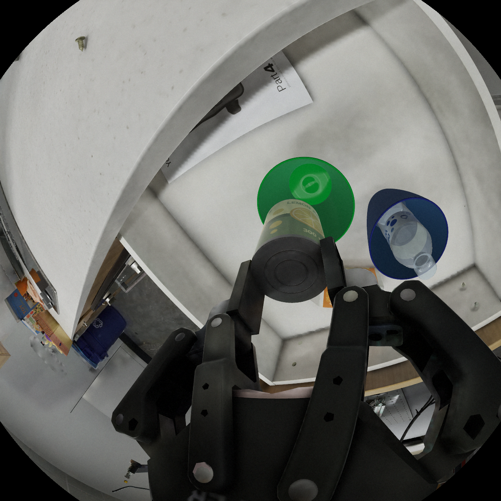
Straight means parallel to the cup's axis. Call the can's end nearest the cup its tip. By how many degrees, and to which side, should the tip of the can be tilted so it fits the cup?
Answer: 7° to the right

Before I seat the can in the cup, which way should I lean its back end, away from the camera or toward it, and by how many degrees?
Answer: Away from the camera, by 2 degrees.

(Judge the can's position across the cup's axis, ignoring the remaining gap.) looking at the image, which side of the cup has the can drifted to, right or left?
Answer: left

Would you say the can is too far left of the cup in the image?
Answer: Yes

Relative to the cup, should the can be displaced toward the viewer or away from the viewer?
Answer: Toward the viewer
